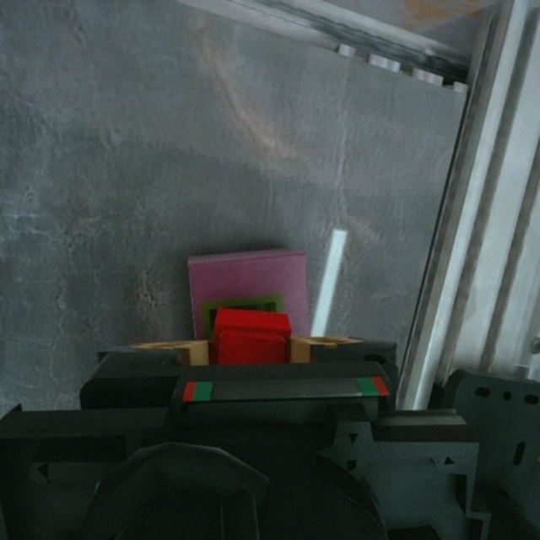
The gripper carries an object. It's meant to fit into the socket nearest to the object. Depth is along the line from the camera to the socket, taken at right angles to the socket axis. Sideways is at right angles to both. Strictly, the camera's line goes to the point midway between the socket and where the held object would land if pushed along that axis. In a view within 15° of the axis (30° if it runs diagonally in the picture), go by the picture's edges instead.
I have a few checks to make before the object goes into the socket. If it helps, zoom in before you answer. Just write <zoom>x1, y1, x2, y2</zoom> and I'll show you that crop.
<zoom>160, 270, 320, 430</zoom>
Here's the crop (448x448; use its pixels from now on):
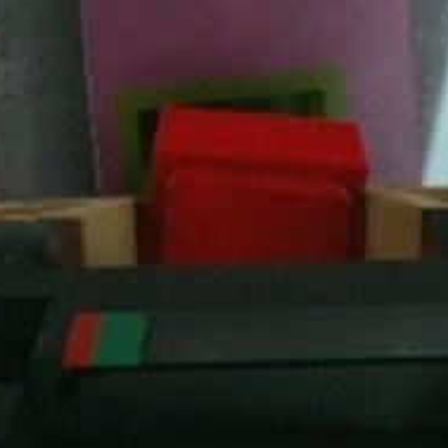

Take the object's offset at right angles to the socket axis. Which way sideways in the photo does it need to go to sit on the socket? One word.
left

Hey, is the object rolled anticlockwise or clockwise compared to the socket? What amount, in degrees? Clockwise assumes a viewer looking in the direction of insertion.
Clockwise, 9 degrees

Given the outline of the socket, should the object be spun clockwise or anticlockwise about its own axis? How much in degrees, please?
Anticlockwise, 9 degrees

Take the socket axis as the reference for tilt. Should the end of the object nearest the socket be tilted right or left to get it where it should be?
left

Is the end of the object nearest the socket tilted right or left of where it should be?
right

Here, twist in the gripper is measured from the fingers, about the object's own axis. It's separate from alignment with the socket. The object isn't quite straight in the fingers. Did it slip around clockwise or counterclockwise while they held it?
It slipped around clockwise, 6 degrees.

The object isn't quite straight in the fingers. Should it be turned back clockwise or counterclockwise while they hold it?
It should be turned back counterclockwise, 6 degrees.
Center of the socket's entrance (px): (239, 190)
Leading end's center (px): (251, 204)
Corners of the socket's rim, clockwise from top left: (136, 110), (324, 88), (336, 266), (153, 292)
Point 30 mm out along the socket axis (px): (269, 248)
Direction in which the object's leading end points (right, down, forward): [-0.05, -0.24, 0.97]
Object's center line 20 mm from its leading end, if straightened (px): (273, 244)
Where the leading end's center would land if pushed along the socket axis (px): (243, 188)
